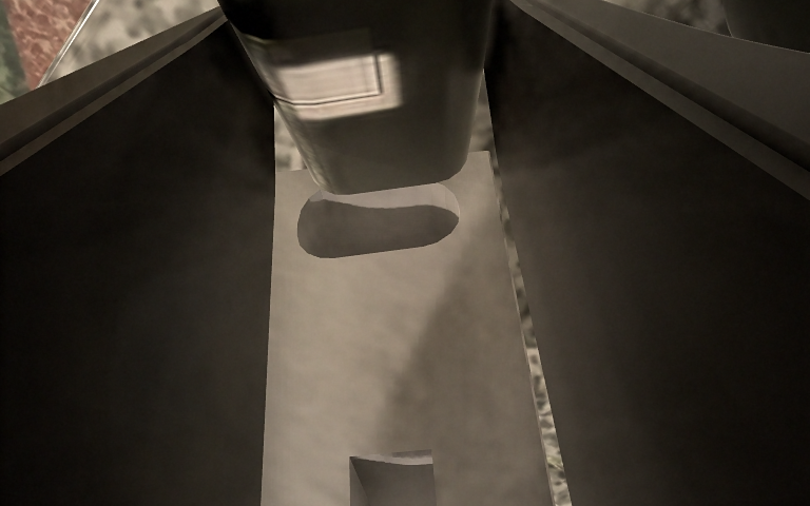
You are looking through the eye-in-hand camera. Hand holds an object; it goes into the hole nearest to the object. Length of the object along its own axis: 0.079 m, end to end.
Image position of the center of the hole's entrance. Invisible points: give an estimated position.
[377, 215]

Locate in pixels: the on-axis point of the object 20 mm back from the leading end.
[379, 95]

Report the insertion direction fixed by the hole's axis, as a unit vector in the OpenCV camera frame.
[0.08, 0.58, 0.81]

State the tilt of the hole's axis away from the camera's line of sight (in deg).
39

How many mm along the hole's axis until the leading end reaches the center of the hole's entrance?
14.0 mm

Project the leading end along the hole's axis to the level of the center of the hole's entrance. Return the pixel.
[397, 211]

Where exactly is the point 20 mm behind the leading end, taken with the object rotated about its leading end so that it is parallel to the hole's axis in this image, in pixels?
[373, 46]

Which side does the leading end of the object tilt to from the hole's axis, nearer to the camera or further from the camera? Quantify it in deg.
23° further

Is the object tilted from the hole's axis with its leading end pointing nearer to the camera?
No

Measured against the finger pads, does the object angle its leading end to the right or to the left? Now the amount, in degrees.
1° left

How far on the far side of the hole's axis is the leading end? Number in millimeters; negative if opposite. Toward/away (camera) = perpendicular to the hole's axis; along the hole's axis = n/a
0.4
